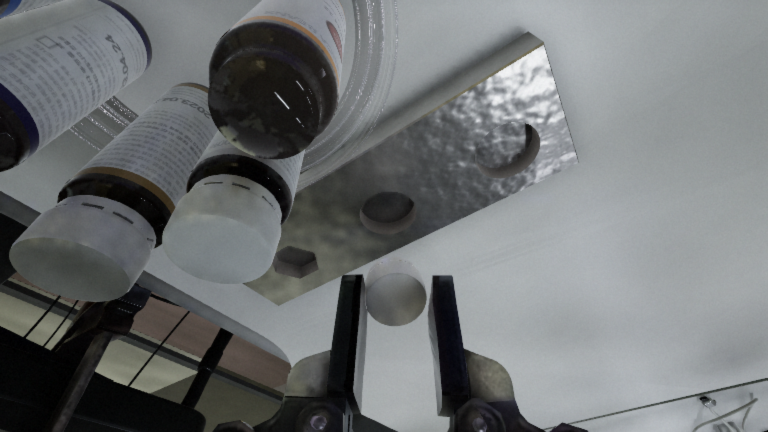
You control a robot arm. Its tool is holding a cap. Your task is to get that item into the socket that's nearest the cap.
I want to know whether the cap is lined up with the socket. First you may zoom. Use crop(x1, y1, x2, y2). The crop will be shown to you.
crop(320, 140, 520, 340)
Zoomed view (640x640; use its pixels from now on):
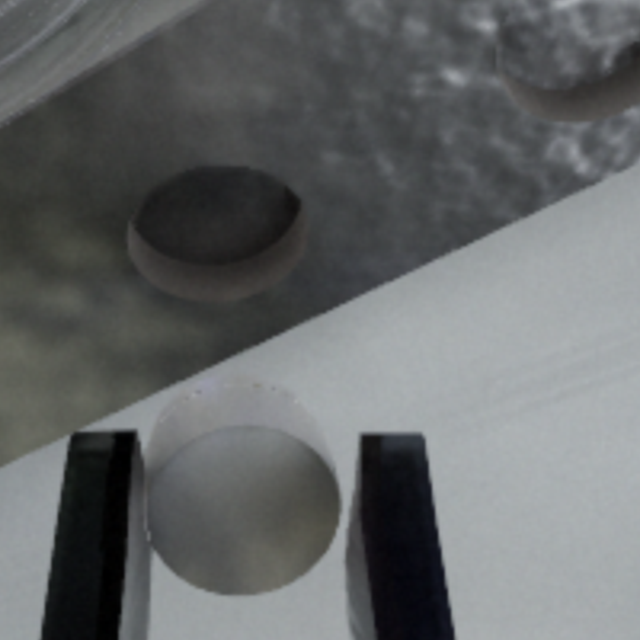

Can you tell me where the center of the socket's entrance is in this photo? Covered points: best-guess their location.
[218, 237]

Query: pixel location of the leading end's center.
[234, 452]

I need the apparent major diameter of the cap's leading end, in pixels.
175 px

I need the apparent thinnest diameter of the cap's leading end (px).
155 px

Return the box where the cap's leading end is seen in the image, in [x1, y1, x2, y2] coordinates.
[147, 372, 321, 527]

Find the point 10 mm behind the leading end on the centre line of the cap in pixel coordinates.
[241, 496]

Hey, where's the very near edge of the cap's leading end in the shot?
[225, 372]

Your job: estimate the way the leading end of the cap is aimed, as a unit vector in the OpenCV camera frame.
[-0.04, -0.30, 0.95]

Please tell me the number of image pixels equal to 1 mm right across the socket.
7.0

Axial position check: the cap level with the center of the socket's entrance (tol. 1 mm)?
No

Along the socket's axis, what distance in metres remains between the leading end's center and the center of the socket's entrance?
0.036 m

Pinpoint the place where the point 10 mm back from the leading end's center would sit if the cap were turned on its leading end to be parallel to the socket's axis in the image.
[241, 524]

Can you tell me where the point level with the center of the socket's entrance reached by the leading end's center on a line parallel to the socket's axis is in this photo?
[215, 249]

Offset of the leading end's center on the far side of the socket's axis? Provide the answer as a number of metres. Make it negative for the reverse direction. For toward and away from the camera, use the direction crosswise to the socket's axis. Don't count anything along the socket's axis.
0.002

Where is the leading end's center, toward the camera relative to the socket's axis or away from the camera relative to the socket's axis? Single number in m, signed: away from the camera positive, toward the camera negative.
0.002

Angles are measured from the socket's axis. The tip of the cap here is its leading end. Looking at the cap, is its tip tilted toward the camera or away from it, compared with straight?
away

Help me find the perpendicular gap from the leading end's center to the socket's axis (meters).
0.002 m
